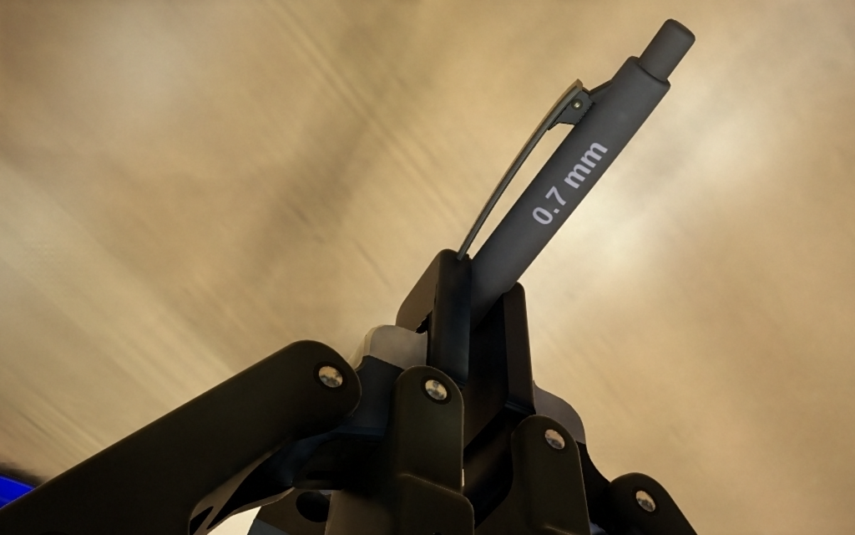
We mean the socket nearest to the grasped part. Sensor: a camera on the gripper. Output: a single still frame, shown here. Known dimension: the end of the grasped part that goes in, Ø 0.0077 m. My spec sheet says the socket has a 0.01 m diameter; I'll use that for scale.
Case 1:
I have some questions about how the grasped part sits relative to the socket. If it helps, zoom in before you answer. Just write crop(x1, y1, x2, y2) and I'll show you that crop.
crop(260, 435, 360, 535)
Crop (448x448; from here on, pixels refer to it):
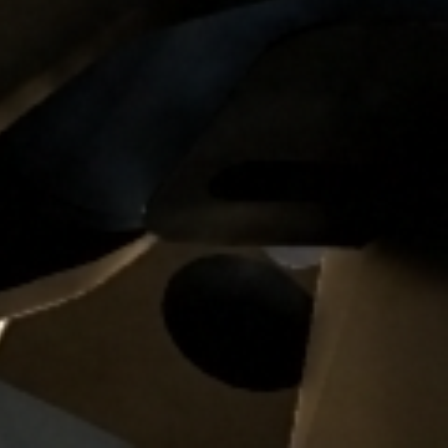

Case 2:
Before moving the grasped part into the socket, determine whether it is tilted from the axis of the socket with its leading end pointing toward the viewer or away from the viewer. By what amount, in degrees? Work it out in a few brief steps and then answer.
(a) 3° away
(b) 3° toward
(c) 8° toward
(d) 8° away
Leading end at (286, 241)
10 mm back along its center line: (366, 136)
If it were straight, that would be at (348, 117)
The difference has a component of 7.8 px toward the viewer
At about 12.24 px/mm, that's 7.8 / 12.24 = 0.6 mm
Its tail end leans asin(0.6 / 10) = 3° that way, so its leading end points away from the viewer
Answer: a

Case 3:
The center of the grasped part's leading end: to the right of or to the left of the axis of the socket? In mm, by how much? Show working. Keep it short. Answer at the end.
Leading end at (286, 241), socket at (245, 321)
Gap along the axis ≈ 6.8 mm
Pushed straight in, it lands at (246, 322)
Its miss has a component of 1.9 px to the right
Scale that way ≈ 17.48 px/mm
Offset = 1.9 / 17.48 = 0.1 mm
Answer: right, 0.1 mm

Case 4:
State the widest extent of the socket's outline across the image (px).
174 px

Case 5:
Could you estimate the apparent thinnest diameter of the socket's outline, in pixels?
126 px

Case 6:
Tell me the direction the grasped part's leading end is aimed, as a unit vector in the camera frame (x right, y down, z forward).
[-0.50, 0.71, 0.50]

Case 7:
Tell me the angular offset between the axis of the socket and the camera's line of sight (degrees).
46°
